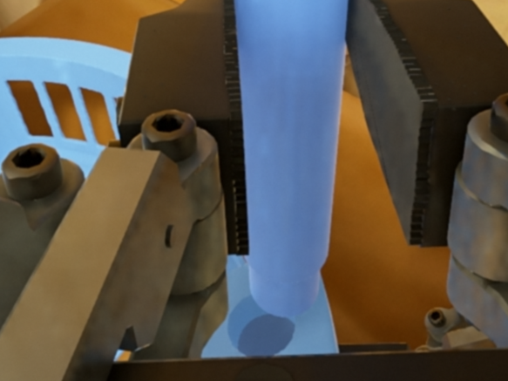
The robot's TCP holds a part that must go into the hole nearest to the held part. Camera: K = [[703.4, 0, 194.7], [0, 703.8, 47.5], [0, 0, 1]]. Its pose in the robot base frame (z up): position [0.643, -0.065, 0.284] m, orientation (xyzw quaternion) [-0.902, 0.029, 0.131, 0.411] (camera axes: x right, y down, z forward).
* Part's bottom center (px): [284, 286]
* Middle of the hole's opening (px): [261, 324]
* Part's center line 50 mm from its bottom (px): [285, 166]
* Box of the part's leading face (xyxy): [250, 256, 318, 319]
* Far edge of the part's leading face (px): [272, 257]
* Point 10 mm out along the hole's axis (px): [253, 305]
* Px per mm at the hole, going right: 3.7
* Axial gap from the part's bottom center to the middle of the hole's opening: 0.012 m
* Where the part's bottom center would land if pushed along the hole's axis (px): [292, 309]
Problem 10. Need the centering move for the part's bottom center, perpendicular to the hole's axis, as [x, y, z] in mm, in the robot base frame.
[-8.7, -3.5, 0.0]
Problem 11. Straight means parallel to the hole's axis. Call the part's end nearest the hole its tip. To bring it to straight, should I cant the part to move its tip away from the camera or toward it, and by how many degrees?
Tip toward the camera, 4°
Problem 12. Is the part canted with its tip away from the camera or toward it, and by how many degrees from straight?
Tip away from the camera, 4°
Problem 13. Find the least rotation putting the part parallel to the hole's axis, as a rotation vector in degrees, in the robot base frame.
[0, -11, 0]
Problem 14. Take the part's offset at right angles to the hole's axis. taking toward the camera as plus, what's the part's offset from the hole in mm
-1 mm
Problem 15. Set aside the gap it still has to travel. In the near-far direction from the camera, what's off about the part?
It's too far from the camera.
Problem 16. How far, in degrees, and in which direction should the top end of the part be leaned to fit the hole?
10° to the left
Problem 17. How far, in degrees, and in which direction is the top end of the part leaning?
10° to the right
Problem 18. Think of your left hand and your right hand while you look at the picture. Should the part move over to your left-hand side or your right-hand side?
It should move over to the left-hand side.
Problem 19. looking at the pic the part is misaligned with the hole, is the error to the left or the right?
to the right
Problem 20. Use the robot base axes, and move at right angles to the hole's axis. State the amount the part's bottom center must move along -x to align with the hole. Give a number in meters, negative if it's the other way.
0.009
